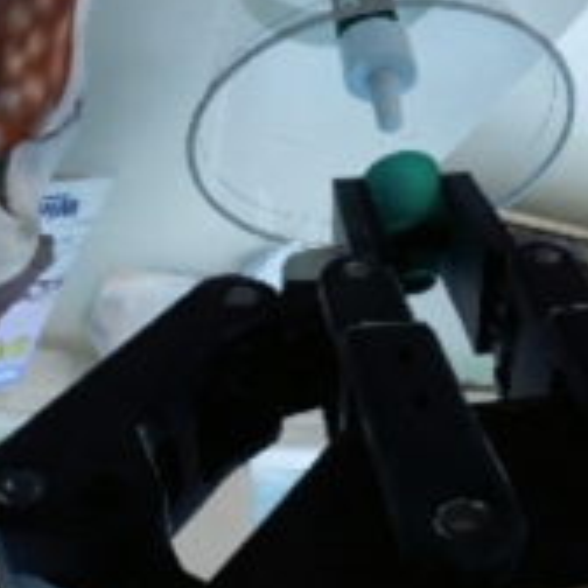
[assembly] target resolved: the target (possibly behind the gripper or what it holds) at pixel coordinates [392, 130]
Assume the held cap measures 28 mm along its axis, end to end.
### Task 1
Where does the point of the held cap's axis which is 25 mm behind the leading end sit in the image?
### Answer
[412, 272]
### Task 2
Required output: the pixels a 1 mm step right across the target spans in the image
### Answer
4.4
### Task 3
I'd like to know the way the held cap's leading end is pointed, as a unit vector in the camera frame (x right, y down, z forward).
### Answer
[0.03, -0.74, 0.67]
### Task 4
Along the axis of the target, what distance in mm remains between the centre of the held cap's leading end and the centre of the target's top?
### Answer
13.0 mm
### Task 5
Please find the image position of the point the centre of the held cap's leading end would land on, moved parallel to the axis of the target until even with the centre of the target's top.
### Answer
[390, 129]
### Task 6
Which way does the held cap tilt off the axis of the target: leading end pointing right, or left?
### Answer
right
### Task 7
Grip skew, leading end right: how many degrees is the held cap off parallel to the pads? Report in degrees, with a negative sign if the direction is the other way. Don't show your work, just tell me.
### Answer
2
